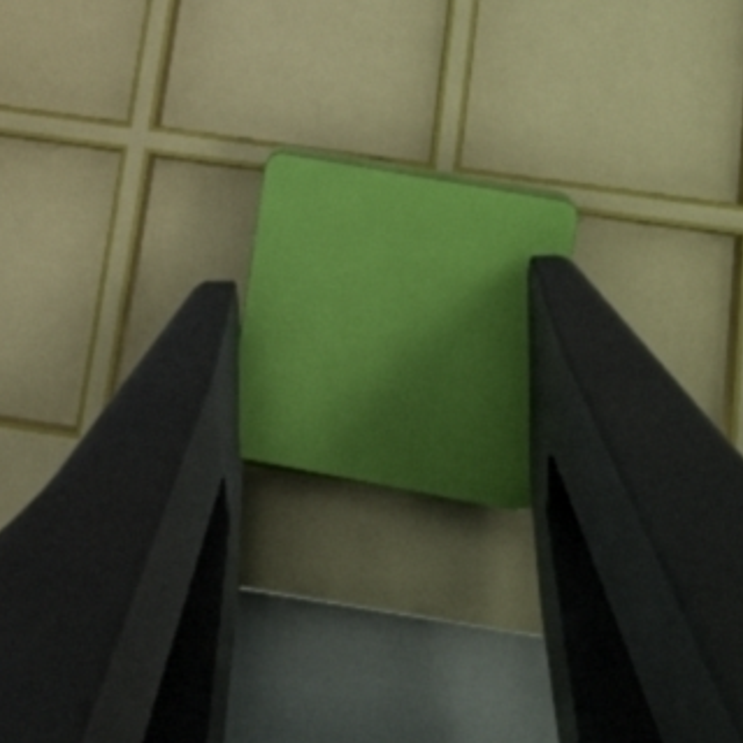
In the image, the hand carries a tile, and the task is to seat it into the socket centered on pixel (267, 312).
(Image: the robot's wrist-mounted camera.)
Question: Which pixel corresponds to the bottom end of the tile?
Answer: (400, 317)

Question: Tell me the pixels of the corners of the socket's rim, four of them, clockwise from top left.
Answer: (149, 153), (427, 191), (393, 481), (103, 436)

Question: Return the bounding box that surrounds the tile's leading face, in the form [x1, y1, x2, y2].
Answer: [228, 141, 577, 495]

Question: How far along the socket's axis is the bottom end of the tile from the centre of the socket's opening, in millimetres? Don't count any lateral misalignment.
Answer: Hard to tell when looking along the axis: probably 9 to 24 mm. A side view would help.

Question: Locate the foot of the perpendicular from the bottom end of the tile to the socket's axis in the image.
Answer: (253, 316)

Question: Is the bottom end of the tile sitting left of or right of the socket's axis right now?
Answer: right

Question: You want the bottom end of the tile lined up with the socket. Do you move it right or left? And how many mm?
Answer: left, 12.0 mm

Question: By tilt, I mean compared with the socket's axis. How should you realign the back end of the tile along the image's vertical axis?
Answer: Tilt it up

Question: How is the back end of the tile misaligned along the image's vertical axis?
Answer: Tilted down

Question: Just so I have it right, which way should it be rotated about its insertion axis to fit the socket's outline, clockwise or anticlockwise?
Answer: Anticlockwise

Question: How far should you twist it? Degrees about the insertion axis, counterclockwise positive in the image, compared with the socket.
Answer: +1.8

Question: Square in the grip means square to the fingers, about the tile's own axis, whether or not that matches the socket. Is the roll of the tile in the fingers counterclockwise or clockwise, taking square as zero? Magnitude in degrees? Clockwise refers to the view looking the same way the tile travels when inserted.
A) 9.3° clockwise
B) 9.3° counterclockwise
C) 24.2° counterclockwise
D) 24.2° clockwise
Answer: A
